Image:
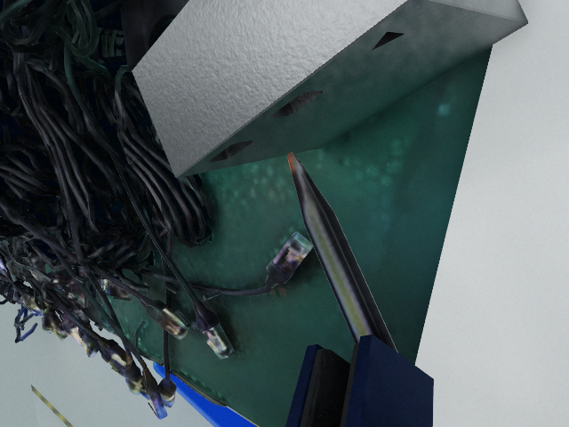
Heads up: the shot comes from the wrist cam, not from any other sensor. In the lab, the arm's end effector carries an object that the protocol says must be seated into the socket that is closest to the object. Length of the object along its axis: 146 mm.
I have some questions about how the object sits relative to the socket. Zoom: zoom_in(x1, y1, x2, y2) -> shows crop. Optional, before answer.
zoom_in(130, 70, 390, 330)
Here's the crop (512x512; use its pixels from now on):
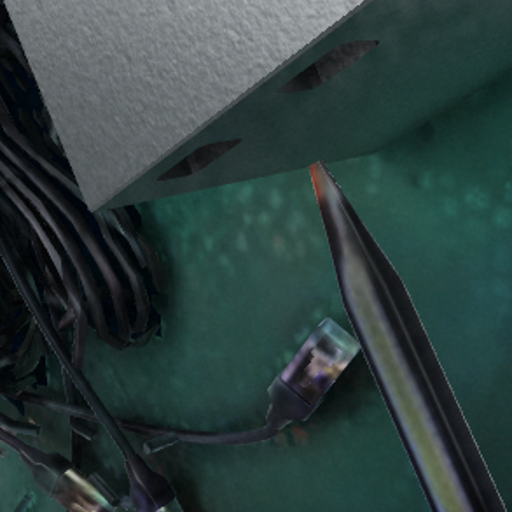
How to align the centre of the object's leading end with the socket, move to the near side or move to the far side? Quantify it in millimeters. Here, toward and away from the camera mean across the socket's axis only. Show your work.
Leading end at [314, 163], socket at [327, 67]
Gap along the axis ≈ 12.6 mm
Pushed straight in, it lands at [281, 84]
Its miss has a component of 3.8 px to the near side
Scale that way ≈ 1.83 px/mm
Offset = 3.8 / 1.83 = 2.1 mm
=> 2.1 mm to the far side
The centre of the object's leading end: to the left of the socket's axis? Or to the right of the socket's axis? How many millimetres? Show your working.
Leading end at [314, 163], socket at [327, 67]
Gap along the axis ≈ 12.6 mm
Pushed straight in, it lands at [281, 84]
Its miss has a component of 48.9 px left
Scale that way ≈ 6.87 px/mm
Offset = 48.9 / 6.87 = 7.1 mm
=> 7.1 mm left
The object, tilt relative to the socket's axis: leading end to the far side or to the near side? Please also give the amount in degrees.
1° to the near side
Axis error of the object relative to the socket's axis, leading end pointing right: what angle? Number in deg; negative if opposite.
-1
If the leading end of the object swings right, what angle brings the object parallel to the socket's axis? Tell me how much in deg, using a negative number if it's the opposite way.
+1
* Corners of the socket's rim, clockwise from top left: [270, 94], [341, 42], [385, 39], [314, 89]
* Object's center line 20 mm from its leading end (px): [371, 290]
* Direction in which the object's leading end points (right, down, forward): [-0.40, -0.91, 0.04]
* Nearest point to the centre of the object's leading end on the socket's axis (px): [360, 145]
